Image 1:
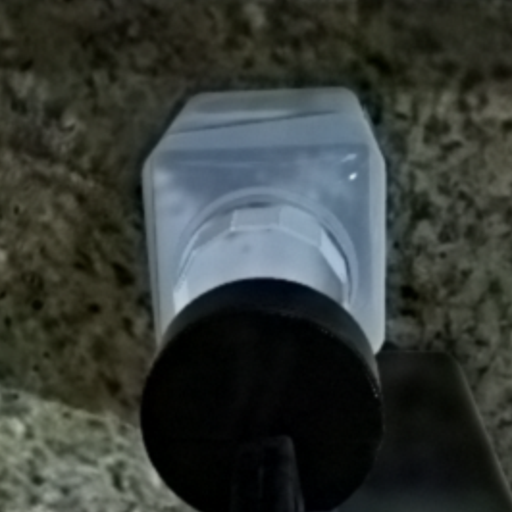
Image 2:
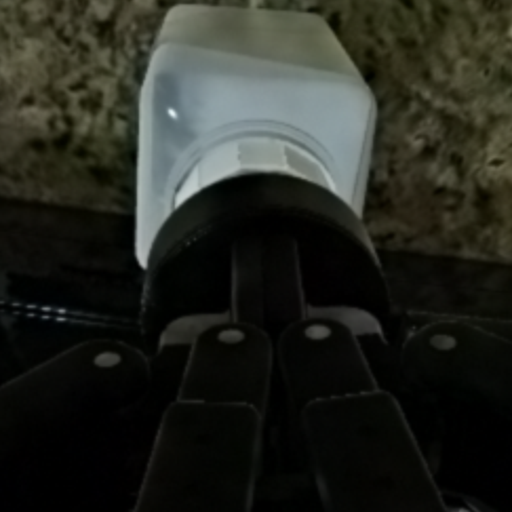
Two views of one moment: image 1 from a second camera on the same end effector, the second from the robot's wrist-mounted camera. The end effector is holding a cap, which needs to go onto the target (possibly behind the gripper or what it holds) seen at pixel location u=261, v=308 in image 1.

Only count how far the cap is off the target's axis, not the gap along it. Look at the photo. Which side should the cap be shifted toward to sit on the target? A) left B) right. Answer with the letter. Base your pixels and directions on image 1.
A
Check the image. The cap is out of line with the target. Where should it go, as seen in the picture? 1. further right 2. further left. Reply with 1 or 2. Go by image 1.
2
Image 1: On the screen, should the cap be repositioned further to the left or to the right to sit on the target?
It should be repositioned further to the left.
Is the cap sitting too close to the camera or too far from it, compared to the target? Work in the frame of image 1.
Too far
